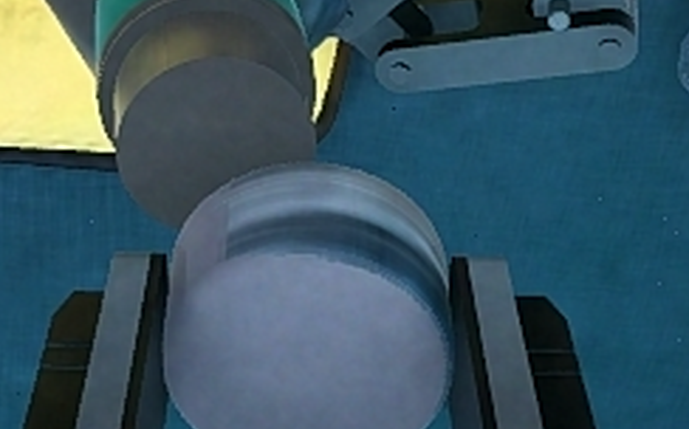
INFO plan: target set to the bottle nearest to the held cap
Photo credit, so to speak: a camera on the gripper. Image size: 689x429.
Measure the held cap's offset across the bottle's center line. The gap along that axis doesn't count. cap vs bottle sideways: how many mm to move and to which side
10.0 mm, left

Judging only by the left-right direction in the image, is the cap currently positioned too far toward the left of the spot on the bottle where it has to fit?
No

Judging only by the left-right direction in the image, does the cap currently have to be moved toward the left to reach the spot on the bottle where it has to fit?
Yes

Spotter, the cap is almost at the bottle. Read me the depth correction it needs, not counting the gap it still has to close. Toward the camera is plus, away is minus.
+8.7 mm

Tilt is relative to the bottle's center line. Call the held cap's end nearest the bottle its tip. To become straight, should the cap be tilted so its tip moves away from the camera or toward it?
It should be tilted so its tip moves away from the camera.

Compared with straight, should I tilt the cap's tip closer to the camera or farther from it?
Farther from the camera.

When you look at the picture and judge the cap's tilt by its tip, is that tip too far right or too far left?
The tip is too far right.

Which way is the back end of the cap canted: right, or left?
It's canted left.
